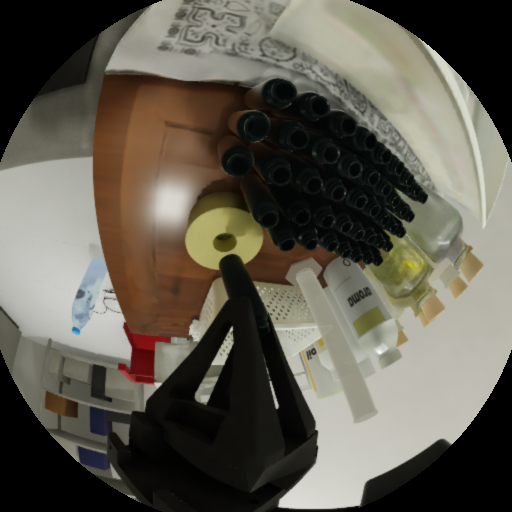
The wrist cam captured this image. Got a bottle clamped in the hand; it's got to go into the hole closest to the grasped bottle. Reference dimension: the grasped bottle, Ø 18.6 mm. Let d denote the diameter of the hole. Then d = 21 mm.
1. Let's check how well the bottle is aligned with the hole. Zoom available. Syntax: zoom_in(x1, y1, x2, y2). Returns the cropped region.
zoom_in(160, 190, 290, 320)
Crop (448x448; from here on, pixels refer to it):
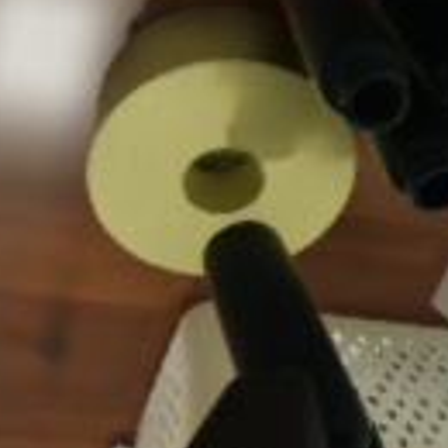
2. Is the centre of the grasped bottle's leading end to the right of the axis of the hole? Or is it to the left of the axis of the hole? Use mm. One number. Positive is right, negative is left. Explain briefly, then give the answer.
Leading end at (242, 254), hole at (223, 182)
Gap along the axis ≈ 26.7 mm
Pushed straight in, it lands at (231, 179)
Its miss has a component of 7.7 px right
Scale that way ≈ 3.97 px/mm
Offset = 7.7 / 3.97 = 1.9 mm
Answer: 1.9
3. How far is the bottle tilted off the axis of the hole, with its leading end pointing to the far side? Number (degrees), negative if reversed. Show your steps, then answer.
Leading end at (242, 254)
30 mm back along its center line: (279, 347)
If it were straight, that would be at (261, 365)
The difference has a component of 12.9 px to the near side
At about 3.05 px/mm, that's 12.9 / 3.05 = 4.2 mm
Its back end leans asin(4.2 / 30) = 8° that way, so its leading end points to the far side
Answer: 8
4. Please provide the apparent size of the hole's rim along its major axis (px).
84
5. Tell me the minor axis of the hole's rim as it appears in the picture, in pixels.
65
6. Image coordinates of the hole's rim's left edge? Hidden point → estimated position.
(182, 188)
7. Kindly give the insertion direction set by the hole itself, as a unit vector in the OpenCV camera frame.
[-0.21, -0.67, 0.71]
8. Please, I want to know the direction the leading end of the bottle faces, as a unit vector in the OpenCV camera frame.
[-0.33, -0.54, 0.77]
